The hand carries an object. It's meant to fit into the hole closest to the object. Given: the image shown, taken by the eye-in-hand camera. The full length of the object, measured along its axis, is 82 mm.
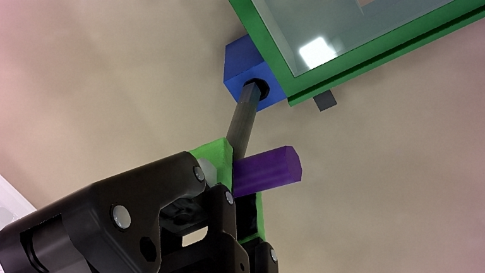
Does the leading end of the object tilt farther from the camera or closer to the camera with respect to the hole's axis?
Closer

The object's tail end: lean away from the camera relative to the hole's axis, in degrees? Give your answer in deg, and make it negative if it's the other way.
+3.7

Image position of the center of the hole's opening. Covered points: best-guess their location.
[255, 90]

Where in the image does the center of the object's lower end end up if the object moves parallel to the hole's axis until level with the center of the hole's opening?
[252, 84]

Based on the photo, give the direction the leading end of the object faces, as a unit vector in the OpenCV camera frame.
[0.19, -0.65, 0.74]

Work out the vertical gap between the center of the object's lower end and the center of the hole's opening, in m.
0.004 m

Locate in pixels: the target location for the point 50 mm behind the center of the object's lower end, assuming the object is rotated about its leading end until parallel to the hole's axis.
[255, 141]

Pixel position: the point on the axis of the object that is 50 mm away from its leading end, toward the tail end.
[235, 146]

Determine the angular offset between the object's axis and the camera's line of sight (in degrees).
35.7 degrees

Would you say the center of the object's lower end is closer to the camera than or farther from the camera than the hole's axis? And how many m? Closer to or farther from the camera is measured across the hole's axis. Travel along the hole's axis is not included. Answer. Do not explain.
Closer, 0.004 m

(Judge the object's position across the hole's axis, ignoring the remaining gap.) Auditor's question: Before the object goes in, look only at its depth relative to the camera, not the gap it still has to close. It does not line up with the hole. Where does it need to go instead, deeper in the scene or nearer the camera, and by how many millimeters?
Deeper in the scene, 4 mm

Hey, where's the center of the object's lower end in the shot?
[252, 87]

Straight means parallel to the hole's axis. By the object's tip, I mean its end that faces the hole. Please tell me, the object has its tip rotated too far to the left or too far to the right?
Too far to the right.

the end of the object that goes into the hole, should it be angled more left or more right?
left

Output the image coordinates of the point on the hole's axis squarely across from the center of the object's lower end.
[256, 93]
